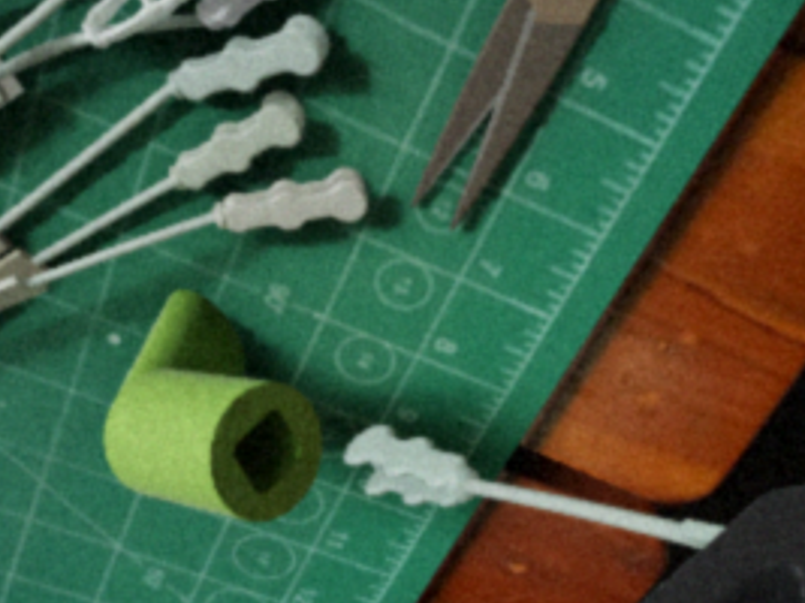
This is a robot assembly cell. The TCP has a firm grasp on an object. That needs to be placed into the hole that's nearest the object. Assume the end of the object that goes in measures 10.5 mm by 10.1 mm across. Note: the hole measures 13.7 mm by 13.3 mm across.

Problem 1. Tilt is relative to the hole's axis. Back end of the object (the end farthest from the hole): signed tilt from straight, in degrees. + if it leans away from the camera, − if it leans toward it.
-11°
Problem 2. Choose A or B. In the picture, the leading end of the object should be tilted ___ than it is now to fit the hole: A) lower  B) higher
A
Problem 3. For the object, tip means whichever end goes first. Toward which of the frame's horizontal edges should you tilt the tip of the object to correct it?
Toward the bottom edge
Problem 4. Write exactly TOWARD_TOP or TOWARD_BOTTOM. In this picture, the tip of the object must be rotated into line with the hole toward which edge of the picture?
TOWARD_BOTTOM
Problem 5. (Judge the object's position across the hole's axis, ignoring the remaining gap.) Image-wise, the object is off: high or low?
High
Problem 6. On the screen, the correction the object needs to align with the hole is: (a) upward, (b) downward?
(b) downward
